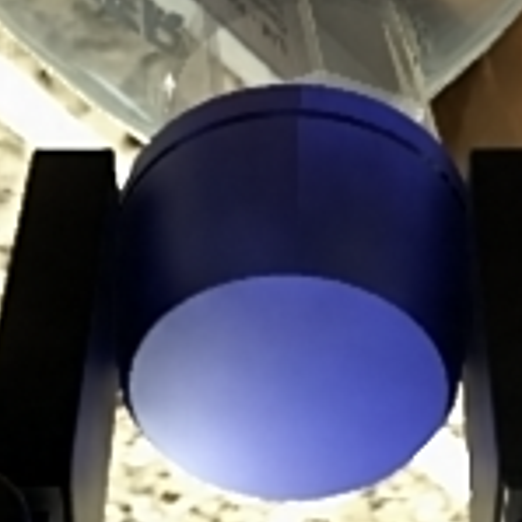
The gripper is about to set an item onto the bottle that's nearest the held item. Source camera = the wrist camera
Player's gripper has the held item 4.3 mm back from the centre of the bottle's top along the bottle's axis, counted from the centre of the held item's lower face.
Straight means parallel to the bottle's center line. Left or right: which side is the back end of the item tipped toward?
Left
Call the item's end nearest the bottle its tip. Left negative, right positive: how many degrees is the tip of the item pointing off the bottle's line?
8°
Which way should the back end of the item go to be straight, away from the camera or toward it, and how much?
Away from the camera, 2 degrees.
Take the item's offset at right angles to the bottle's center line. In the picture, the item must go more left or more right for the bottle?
More right
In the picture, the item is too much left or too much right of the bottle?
Too much left
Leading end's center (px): (292, 221)
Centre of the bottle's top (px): (311, 187)
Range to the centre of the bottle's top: 15.1 cm
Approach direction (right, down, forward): [-0.08, -0.59, 0.80]
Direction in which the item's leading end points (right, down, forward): [0.06, -0.58, 0.81]
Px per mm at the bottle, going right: 10.9
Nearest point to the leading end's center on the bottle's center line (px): (317, 217)
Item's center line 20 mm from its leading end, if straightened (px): (320, 384)
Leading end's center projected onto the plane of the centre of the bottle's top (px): (287, 191)
